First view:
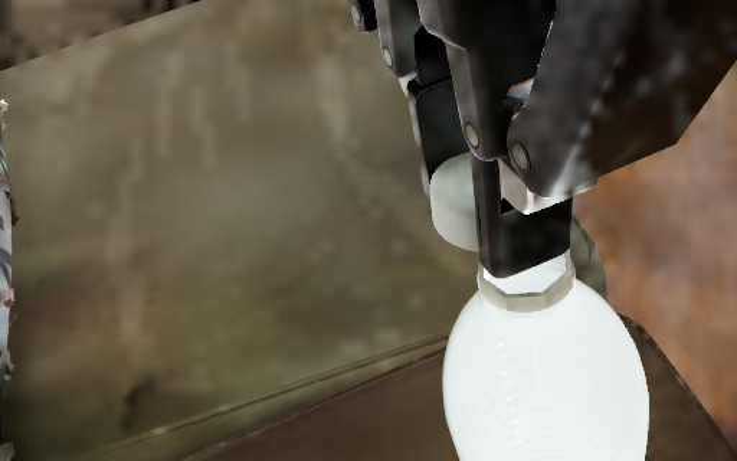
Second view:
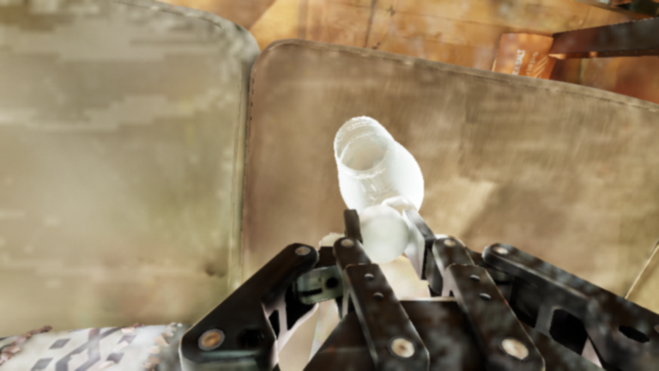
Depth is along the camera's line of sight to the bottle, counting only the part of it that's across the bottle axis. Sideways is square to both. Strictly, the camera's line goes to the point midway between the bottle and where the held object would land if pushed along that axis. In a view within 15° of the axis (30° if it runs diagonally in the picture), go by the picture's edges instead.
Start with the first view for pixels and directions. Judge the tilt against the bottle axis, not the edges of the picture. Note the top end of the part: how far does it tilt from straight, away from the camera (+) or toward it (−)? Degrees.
2°
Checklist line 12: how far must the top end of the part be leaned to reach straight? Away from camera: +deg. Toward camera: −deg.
-2°
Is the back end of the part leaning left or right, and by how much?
Right, 6°
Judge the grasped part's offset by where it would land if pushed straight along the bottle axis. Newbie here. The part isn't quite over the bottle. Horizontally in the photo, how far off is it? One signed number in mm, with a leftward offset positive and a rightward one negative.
+7 mm
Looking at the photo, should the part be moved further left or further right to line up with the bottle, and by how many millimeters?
Further right, 7 mm
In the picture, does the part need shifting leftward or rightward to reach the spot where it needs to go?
It needs shifting rightward.
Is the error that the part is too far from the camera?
Yes
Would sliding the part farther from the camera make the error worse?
Yes
